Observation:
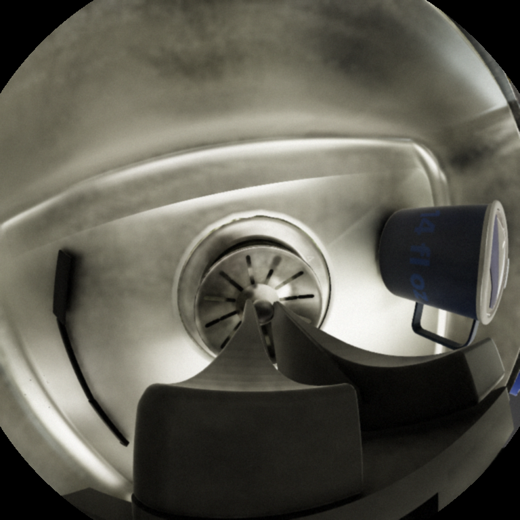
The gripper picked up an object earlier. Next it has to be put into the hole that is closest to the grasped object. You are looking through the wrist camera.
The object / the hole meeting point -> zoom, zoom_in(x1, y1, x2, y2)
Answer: zoom_in(130, 120, 410, 400)
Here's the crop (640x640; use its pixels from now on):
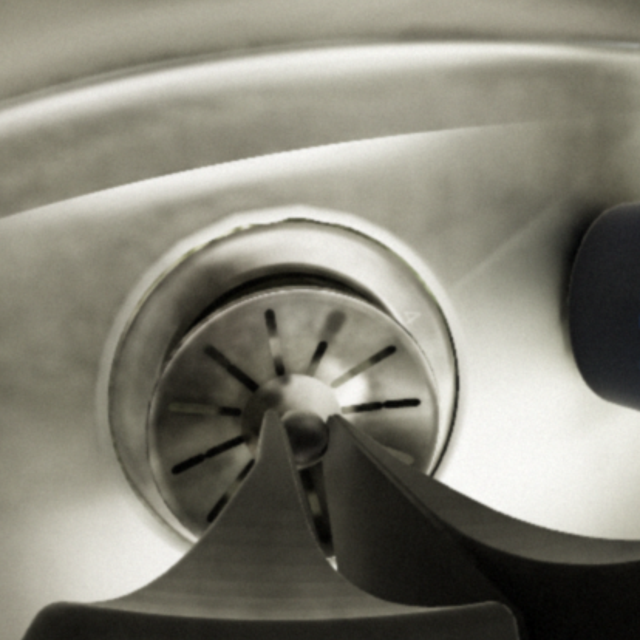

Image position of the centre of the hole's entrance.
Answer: [299, 408]

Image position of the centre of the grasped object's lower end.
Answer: [290, 421]

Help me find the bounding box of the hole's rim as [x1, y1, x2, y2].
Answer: [102, 214, 462, 572]

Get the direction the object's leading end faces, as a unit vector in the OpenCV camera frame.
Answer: [-0.17, -0.14, 0.98]

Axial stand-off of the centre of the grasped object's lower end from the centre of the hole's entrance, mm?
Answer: 5.4 mm

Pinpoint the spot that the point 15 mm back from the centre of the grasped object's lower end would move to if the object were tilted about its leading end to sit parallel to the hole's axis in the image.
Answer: [304, 436]

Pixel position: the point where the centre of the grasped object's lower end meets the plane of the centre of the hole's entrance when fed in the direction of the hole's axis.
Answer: [286, 416]

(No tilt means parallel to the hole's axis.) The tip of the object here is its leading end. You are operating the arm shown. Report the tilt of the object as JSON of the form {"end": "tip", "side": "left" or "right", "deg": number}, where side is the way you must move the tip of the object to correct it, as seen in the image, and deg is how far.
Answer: {"end": "tip", "side": "left", "deg": 5}

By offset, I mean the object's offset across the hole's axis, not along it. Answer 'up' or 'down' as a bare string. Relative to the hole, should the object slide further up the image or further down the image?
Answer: up

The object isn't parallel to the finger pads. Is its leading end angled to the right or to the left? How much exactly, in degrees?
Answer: Left, 2°

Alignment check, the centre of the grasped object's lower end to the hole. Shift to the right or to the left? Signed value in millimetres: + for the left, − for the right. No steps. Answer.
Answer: -4.2

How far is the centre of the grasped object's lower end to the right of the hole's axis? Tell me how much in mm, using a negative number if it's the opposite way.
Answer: -4.2
